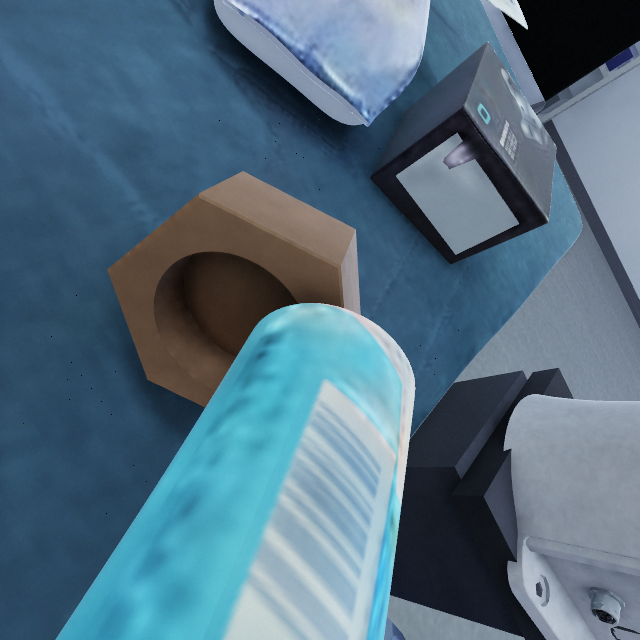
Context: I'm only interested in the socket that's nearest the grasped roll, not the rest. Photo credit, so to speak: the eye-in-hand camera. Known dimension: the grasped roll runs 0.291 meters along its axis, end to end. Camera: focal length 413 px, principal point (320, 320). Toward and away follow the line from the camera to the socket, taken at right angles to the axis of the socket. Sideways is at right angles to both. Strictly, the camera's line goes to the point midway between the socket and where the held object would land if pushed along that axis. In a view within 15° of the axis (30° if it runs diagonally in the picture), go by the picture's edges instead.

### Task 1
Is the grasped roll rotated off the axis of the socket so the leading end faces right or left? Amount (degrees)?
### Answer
right, 1.1°

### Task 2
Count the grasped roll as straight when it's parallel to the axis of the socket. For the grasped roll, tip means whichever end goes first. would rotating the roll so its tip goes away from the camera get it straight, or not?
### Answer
yes

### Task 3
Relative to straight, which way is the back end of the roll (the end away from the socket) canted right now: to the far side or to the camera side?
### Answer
Far side

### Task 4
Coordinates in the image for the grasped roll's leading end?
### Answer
(330, 371)

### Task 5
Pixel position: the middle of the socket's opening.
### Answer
(229, 331)

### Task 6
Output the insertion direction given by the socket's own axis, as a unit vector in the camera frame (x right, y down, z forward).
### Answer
[0.20, -0.49, 0.85]

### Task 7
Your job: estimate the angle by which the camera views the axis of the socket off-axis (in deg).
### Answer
39.1°

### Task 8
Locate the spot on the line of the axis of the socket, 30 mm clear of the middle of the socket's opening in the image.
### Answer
(181, 396)

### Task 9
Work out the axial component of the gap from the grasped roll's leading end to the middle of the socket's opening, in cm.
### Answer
1.05 cm

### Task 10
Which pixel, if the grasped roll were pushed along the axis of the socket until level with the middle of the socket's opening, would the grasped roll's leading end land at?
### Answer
(337, 349)
